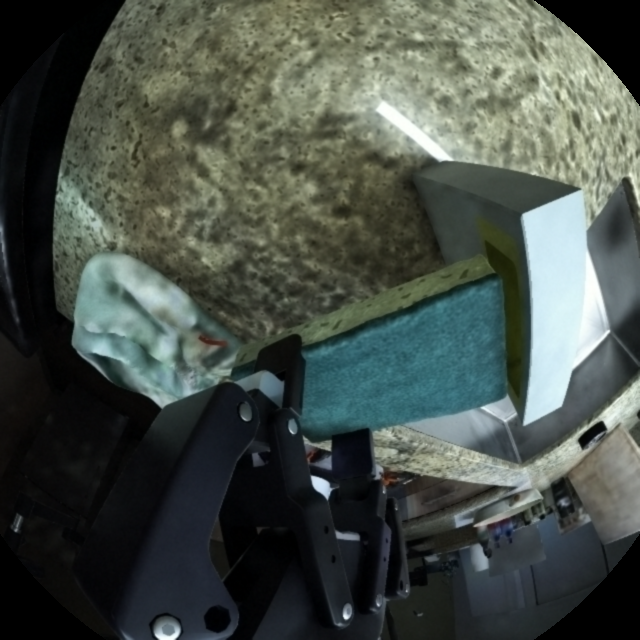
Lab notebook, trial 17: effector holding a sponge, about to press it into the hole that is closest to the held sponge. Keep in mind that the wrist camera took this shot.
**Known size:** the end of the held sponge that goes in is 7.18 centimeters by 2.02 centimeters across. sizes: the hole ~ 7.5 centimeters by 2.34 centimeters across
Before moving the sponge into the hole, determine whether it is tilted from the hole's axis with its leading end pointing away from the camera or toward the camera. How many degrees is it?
4 degrees toward
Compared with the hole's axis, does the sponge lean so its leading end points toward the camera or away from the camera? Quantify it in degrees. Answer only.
4 degrees toward
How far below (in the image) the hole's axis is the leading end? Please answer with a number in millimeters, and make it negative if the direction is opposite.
0.5
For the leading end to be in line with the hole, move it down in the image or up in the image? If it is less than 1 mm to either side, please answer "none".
none
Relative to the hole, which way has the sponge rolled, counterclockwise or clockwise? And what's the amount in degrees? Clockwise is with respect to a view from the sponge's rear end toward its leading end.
0 degrees
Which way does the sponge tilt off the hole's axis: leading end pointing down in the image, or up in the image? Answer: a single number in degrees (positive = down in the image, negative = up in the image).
4
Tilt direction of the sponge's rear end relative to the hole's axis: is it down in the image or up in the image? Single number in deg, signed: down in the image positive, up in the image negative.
-4
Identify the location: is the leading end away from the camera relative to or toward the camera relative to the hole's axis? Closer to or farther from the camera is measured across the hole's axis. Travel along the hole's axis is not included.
away
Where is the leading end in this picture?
(502,333)
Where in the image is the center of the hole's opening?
(507,329)
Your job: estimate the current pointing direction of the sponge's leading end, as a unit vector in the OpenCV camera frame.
[0.85, -0.33, -0.41]
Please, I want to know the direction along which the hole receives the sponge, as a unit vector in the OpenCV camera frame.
[0.87, -0.38, -0.32]
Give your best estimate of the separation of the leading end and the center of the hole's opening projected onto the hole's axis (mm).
2.0
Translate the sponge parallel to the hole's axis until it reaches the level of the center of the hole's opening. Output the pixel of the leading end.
(506,331)
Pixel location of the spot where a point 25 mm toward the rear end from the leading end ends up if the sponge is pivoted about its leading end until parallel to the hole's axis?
(450,357)
